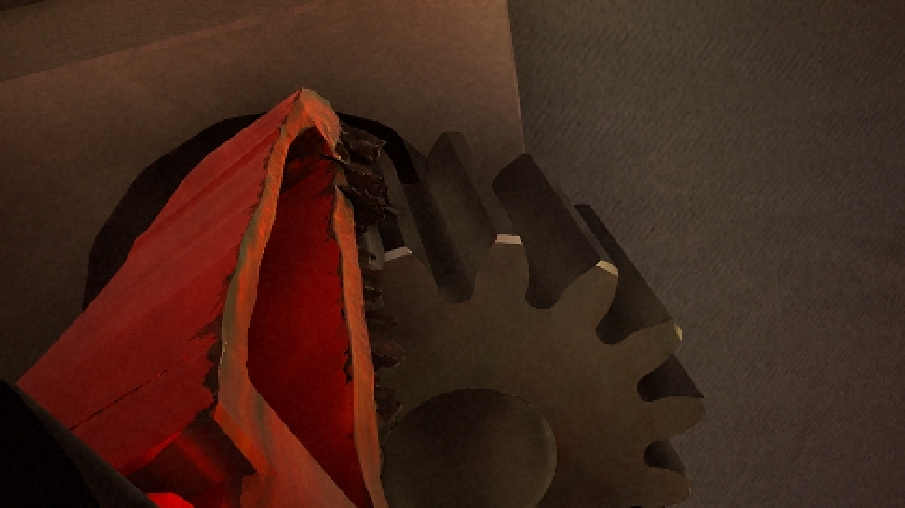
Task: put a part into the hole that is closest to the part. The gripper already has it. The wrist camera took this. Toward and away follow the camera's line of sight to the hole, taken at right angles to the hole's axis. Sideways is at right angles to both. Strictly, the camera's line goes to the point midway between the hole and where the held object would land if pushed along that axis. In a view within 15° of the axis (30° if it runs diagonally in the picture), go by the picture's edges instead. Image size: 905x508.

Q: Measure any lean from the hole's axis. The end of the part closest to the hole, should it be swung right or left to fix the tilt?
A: It should be swung left.
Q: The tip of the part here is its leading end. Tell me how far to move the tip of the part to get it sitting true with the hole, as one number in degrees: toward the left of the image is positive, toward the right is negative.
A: 10°
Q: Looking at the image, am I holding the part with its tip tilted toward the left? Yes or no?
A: No
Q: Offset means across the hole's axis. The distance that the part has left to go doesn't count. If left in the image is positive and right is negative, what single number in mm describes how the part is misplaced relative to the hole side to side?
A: -10.4 mm
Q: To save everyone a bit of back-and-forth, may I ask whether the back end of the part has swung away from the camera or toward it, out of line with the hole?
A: Toward
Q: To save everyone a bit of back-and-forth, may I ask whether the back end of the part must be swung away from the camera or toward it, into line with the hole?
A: Away
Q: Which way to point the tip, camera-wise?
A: Toward the camera.
